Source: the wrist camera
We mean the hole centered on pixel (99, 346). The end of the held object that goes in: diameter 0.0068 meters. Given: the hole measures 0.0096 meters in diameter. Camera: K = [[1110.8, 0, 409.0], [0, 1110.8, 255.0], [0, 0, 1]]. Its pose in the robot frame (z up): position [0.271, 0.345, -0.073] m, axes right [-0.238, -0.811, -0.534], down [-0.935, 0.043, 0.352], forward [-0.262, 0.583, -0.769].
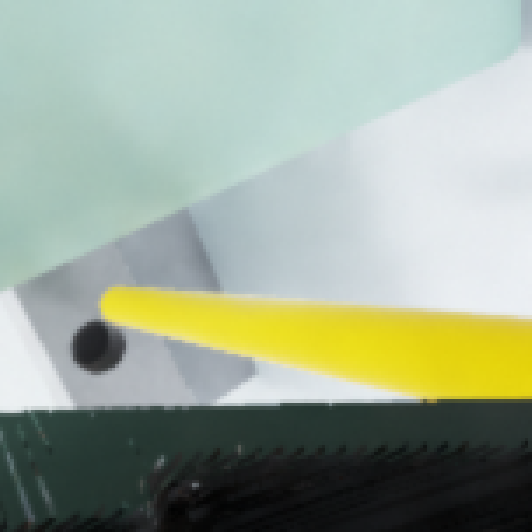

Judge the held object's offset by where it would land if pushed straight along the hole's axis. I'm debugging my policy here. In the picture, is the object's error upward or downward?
Upward
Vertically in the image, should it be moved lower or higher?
Lower
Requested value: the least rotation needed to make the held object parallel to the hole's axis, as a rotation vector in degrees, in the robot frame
[-11, 1, 4]
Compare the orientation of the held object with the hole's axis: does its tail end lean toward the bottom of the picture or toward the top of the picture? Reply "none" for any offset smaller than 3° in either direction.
none
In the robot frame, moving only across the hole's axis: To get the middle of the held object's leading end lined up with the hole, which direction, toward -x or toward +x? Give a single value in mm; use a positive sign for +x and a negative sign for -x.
-7.9
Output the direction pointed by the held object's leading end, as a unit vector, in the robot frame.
[-0.03, 0.96, -0.29]
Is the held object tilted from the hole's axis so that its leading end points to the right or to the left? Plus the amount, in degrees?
12° left
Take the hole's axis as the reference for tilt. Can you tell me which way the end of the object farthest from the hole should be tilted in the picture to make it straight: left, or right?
Left
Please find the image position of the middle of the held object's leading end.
[118, 304]
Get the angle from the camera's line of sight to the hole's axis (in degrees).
12
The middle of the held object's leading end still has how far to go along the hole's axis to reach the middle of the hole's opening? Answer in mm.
Can't tell exactly from nearly end-on: roughly 6 to 27 mm. A side view would settle it.
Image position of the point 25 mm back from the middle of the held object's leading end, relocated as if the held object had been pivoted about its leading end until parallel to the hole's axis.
[154, 314]
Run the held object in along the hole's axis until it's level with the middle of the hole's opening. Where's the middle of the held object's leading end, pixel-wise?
[99, 299]
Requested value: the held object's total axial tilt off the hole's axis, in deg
12
